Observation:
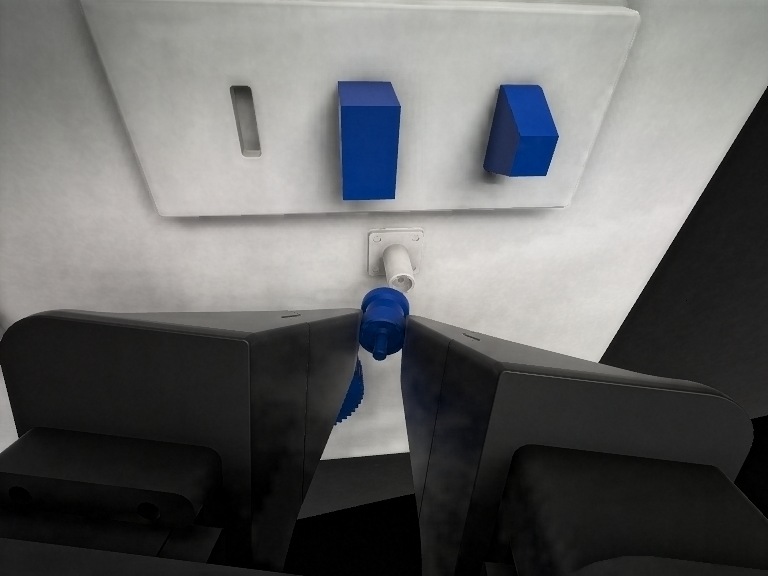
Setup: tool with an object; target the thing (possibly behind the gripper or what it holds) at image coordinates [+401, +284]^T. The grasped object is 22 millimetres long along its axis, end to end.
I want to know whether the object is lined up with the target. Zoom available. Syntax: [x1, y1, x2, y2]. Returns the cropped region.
[310, 270, 450, 410]
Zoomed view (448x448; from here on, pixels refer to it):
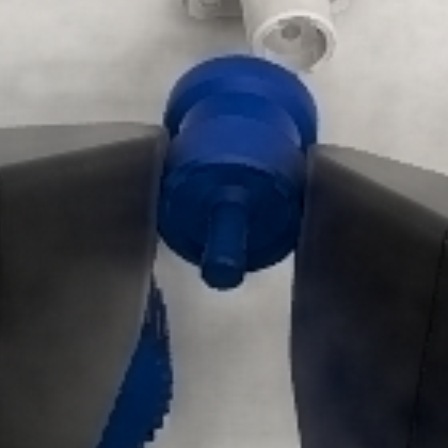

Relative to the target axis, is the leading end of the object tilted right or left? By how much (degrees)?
10° right
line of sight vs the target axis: 43°

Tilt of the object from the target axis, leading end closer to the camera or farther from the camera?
farther

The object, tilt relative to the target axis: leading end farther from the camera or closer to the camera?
farther
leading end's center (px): [242, 115]

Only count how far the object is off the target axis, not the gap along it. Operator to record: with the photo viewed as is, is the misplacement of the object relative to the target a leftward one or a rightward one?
Leftward

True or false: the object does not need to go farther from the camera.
True
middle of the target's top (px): [294, 47]
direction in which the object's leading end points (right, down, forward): [0.08, -0.56, 0.83]
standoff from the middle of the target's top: 5 mm
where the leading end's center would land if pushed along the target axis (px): [235, 79]
